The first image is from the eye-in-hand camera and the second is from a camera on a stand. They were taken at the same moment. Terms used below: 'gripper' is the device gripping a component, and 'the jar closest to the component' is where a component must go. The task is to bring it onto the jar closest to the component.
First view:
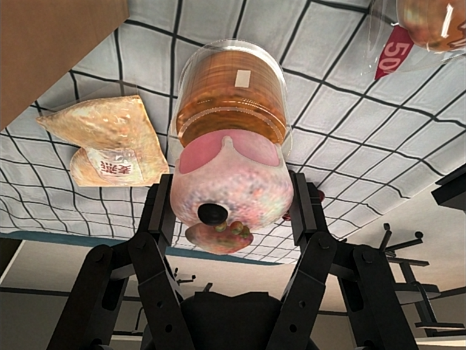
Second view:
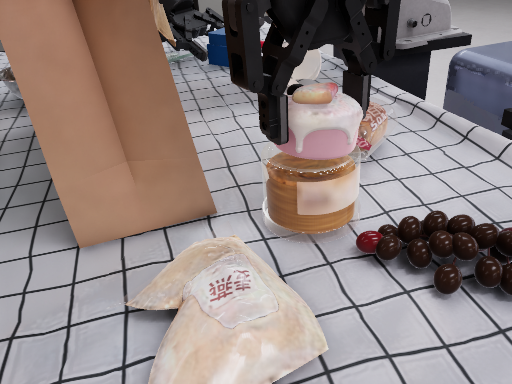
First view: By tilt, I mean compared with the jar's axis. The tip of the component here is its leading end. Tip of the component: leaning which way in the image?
Left
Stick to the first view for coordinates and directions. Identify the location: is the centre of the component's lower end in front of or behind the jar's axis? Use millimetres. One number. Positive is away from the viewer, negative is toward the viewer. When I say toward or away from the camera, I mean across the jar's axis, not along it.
4.3
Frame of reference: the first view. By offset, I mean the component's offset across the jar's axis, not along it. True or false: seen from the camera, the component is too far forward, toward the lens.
False
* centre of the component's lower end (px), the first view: (231, 163)
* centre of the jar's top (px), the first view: (230, 151)
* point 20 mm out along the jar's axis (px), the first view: (228, 175)
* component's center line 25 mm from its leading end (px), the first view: (234, 195)
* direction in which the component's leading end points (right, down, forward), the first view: [-0.07, -0.80, 0.59]
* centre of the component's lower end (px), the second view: (314, 144)
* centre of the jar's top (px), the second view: (310, 150)
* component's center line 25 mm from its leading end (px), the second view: (316, 114)
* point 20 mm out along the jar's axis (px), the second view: (309, 127)
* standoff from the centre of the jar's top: 6.5 mm
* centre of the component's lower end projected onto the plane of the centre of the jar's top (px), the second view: (314, 151)
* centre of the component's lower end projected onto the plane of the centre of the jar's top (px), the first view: (231, 155)
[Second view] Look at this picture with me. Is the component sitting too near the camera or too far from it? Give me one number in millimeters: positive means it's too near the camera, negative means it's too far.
+2.9 mm
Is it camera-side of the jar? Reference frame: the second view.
Yes.
